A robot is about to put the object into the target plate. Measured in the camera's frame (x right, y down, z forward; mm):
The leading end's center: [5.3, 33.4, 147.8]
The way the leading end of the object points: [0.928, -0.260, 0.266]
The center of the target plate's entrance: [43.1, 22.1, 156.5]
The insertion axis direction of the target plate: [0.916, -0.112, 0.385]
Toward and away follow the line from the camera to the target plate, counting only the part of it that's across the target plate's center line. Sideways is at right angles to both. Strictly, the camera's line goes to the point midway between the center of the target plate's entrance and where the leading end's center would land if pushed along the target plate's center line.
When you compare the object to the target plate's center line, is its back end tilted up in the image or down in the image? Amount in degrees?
6.6° down
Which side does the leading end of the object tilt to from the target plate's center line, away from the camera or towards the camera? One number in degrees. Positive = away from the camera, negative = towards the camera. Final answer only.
-8.7
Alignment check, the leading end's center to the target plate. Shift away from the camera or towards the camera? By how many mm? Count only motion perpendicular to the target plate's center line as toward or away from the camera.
8.3 mm towards
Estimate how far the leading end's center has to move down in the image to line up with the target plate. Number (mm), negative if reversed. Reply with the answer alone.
-4.9
